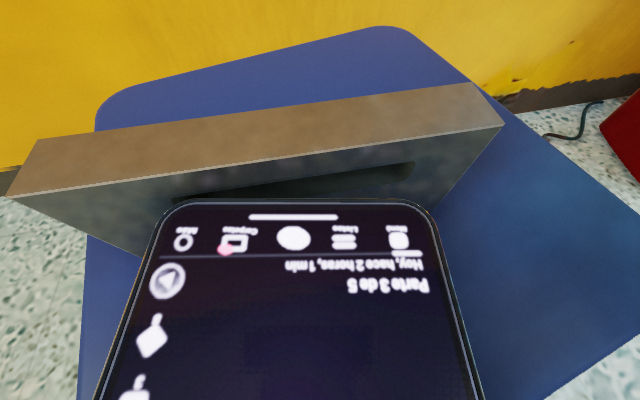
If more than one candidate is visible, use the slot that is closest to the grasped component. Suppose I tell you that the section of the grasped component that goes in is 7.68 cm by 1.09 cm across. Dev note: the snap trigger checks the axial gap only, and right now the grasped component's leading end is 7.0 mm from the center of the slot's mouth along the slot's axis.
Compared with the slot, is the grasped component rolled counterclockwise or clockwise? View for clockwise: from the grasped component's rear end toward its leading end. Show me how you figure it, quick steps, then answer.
Across its leading end, its midline runs from [189, 203] to [408, 204]
Matched to the slot, that would run from [192, 206] to [410, 202]
So it's rolled about 3° clockwise
Answer: Clockwise
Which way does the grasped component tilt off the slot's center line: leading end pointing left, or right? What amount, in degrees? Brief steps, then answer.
Leading end at [300, 204]
30 mm back along its center line: [296, 312]
If it were straight, that would be at [316, 310]
The difference has a component of 20.0 px left
At about 4.16 px/mm, that's 20.0 / 4.16 = 4.8 mm
Its rear end leans asin(4.8 / 30) = 9° that way, so its leading end points right
Answer: Right, 9 deg
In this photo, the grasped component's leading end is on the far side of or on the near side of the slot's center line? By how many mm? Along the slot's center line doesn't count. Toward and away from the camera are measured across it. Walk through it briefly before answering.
Leading end at [300, 204], slot at [298, 189]
Gap along the axis ≈ 7.0 mm
Pushed straight in, it lands at [297, 185]
Its miss has a component of 3.8 px to the near side
Scale that way ≈ 1.73 px/mm
Offset = 3.8 / 1.73 = 2.2 mm
Answer: Near side, 2.2 mm
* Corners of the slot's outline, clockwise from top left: [167, 198], [418, 160], [407, 181], [186, 216]
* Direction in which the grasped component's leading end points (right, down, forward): [-0.01, -0.87, 0.50]
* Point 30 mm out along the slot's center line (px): [313, 282]
